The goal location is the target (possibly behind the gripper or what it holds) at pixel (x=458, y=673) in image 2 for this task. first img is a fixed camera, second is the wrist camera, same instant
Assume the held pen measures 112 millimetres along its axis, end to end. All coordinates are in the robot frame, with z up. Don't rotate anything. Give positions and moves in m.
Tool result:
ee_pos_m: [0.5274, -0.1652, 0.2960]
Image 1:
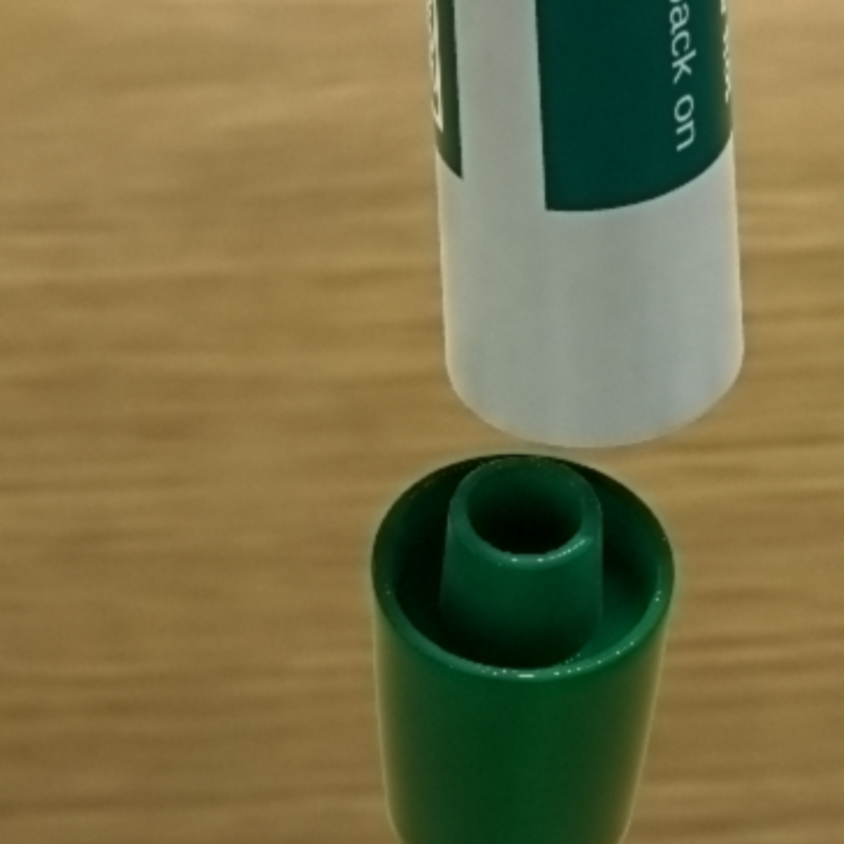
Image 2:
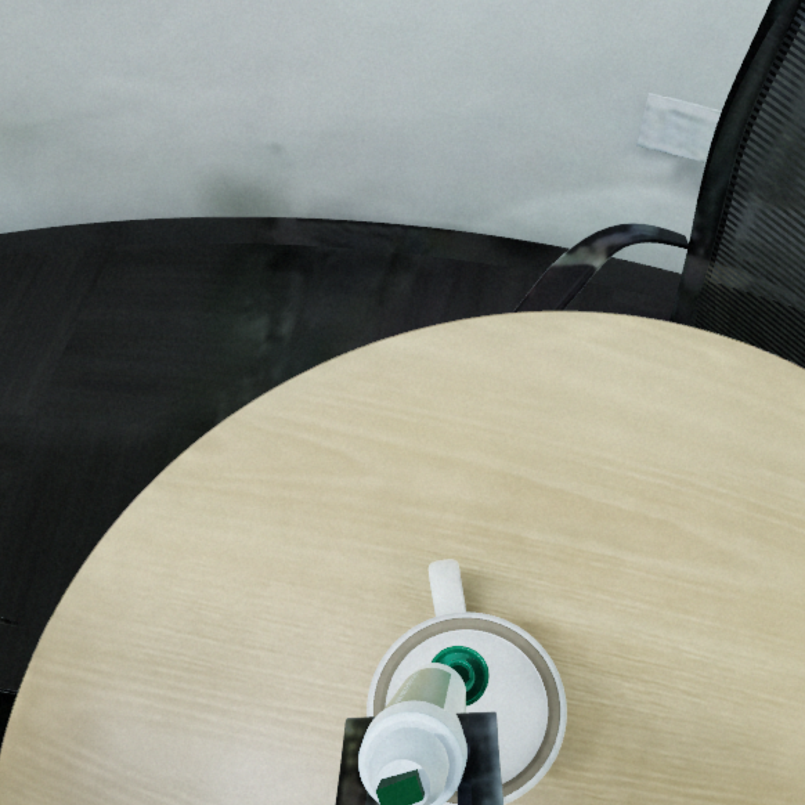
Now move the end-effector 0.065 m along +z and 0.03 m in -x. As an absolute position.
[0.4974, -0.1652, 0.3610]
